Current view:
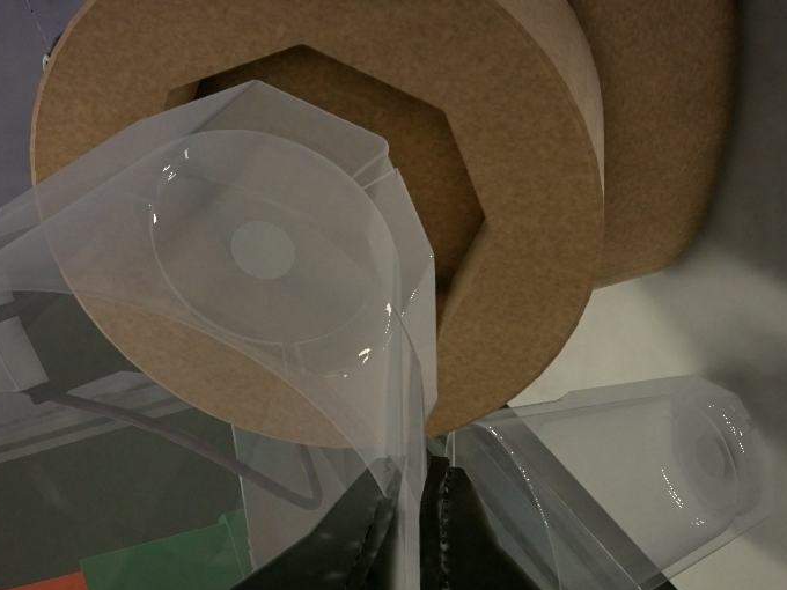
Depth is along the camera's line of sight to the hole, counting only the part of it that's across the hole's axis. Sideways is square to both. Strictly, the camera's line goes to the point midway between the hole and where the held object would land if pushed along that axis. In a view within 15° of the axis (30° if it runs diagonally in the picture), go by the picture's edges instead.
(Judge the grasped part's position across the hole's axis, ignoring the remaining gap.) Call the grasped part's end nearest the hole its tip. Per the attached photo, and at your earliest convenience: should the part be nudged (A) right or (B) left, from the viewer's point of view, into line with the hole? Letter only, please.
A

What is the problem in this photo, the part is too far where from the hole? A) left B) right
A

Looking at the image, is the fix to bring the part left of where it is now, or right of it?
The fix is to bring it right.
